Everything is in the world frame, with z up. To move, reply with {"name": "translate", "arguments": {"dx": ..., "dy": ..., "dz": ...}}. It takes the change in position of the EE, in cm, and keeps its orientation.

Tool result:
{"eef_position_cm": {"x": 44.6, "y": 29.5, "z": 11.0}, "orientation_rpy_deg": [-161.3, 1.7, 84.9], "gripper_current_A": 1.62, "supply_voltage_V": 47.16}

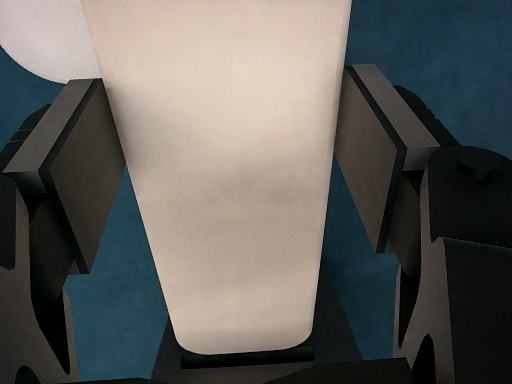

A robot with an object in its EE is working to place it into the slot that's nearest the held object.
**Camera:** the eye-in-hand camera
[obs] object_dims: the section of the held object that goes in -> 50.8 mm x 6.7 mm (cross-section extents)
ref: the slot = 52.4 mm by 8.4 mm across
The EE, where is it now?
{"x": 44.6, "y": 29.5, "z": 11.0}
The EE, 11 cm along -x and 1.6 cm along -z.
{"name": "translate", "arguments": {"dx": -11.0, "dy": 0.0, "dz": -1.6}}
